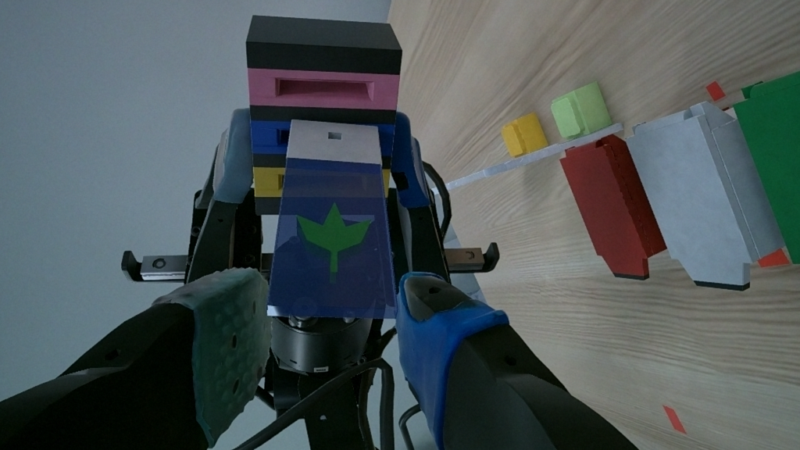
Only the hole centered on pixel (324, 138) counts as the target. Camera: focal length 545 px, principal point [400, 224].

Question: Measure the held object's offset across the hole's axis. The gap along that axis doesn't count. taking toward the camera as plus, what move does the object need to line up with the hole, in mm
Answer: -4.3 mm
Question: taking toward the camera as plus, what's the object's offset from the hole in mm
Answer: +4.3 mm
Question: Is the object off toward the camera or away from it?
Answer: toward
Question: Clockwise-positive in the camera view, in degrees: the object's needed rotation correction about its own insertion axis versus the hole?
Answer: -1.6°
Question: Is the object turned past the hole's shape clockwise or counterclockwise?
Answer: clockwise
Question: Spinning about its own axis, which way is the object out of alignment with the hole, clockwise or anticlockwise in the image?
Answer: It's out clockwise.
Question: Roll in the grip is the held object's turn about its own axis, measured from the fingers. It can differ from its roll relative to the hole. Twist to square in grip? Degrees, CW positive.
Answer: -6.8°
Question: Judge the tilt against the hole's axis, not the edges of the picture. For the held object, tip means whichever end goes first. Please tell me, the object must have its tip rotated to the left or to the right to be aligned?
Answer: To the left.
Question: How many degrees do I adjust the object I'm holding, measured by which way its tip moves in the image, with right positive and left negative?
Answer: -3.1°
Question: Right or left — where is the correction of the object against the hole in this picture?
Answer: Left
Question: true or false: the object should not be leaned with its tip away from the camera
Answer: false
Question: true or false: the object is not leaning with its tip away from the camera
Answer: true
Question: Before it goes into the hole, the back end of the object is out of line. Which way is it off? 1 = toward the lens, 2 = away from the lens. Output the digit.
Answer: 2
